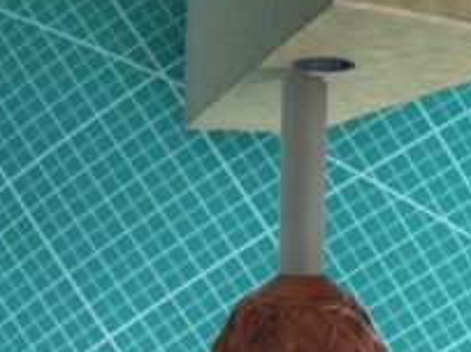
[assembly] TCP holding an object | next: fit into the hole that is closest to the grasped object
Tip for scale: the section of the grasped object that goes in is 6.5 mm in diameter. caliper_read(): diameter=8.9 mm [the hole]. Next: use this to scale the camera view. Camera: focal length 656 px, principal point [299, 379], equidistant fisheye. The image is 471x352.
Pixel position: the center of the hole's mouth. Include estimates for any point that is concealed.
[323, 64]

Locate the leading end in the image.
[304, 77]

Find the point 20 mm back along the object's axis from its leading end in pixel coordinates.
[302, 214]

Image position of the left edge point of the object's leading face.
[281, 77]

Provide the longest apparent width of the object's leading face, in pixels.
46

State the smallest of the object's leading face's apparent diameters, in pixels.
8

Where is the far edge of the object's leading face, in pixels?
[304, 81]

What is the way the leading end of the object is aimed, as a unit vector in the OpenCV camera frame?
[0.02, -0.96, -0.28]

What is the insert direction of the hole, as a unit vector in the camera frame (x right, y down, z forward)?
[0.01, -0.97, -0.23]

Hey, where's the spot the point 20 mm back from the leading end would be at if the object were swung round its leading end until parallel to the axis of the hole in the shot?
[302, 214]

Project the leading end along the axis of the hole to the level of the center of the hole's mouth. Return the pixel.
[304, 67]

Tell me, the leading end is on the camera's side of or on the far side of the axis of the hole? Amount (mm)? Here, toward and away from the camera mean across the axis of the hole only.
2.0 mm to the far side

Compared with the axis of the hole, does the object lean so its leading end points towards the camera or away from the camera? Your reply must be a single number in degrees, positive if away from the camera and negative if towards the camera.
-3
